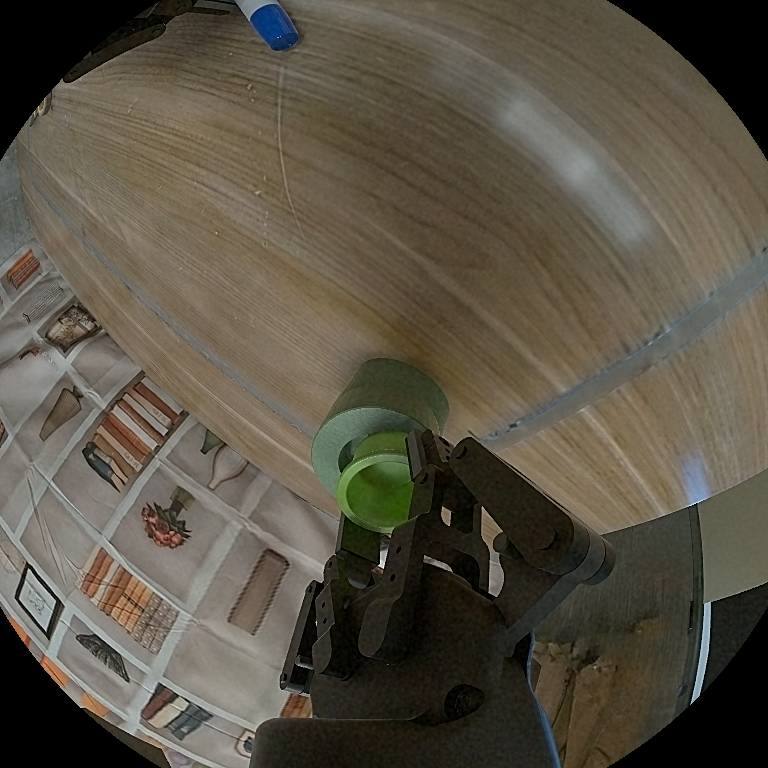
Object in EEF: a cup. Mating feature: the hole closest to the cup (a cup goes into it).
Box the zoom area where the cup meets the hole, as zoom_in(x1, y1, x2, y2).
zoom_in(310, 370, 480, 540)
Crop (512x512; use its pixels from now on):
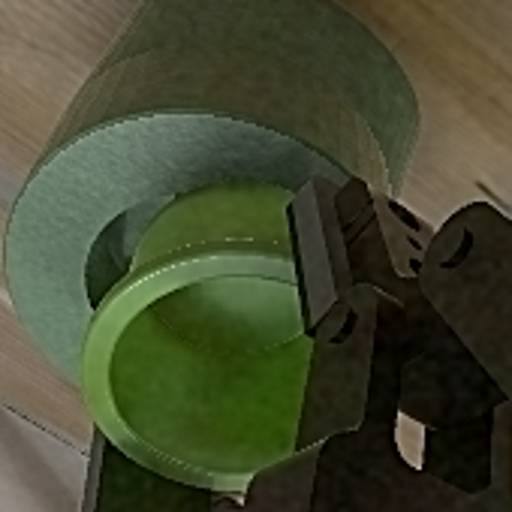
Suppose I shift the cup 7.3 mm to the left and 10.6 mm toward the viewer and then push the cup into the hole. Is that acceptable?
No. That move goes the wrong way. Tilt the cup's tail end 4° to the left and 4° away from the viewer, pivoting on its leading end. Move the cup 7.3 mm to the left and 10.6 mm away from the viewer. Then slide it straight in.
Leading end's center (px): x=238, y=270
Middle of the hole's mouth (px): x=197, y=291
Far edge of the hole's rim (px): x=184, y=373
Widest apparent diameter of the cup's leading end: 208 px
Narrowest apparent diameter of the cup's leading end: 173 px
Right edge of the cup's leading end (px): x=340, y=281
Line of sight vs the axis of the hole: 38°
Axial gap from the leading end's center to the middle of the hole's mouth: 4.8 mm
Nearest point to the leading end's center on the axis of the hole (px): x=194, y=305
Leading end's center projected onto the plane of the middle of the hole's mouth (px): x=240, y=255
